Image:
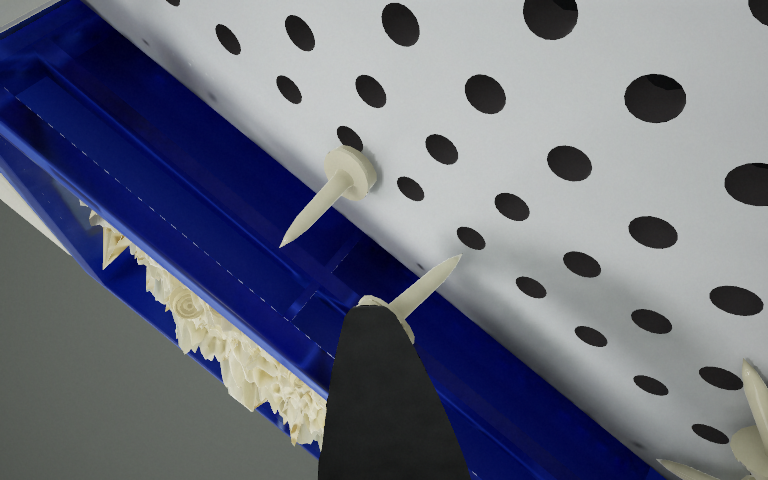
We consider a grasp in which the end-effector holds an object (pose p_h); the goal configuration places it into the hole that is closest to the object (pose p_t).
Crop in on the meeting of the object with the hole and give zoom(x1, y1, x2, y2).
zoom(380, 200, 530, 350)
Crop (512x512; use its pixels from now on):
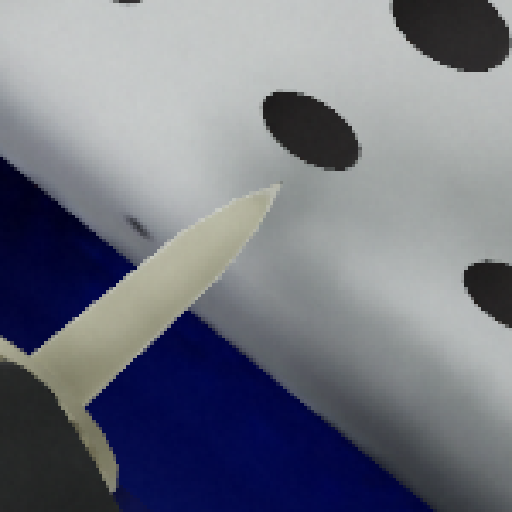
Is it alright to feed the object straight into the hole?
Not yet. Swing the object's back end 12 deg right, pivoting on its leading end. Then guide it straight in.
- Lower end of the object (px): (283, 181)
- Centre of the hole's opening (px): (310, 131)
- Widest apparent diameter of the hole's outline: 112 px
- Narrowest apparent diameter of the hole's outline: 60 px
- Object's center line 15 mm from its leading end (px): (169, 281)
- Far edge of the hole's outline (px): (293, 155)
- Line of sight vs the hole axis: 57 deg
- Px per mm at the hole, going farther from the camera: 5.9
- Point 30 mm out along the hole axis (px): (137, 379)
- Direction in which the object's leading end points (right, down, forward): [0.72, -0.56, 0.41]
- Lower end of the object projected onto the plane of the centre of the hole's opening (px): (320, 127)
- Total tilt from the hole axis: 12 deg
